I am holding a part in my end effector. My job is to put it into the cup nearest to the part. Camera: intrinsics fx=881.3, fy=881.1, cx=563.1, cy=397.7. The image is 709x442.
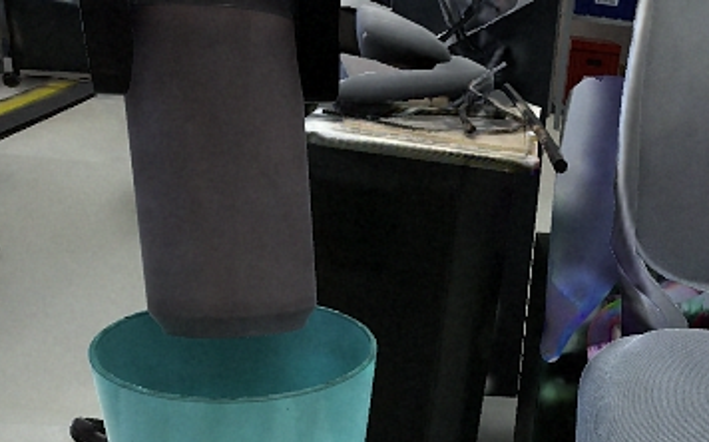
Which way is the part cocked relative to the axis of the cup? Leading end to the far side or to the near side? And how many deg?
near side, 14°
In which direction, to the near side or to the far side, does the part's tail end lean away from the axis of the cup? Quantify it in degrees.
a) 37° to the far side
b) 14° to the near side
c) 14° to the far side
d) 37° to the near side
c
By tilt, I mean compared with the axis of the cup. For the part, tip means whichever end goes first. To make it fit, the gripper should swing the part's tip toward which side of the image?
Left
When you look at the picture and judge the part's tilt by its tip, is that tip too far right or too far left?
The tip is too far right.
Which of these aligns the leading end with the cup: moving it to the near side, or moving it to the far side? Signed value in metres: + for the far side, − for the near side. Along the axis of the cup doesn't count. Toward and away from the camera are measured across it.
0.000
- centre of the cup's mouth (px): (239, 343)
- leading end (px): (236, 327)
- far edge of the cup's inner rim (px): (237, 298)
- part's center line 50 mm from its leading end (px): (210, 24)
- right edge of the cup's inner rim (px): (369, 340)
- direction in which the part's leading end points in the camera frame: [0.00, 0.97, 0.23]
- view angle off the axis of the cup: 67°
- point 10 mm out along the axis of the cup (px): (237, 290)
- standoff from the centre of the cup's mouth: 0.003 m
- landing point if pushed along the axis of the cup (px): (237, 344)
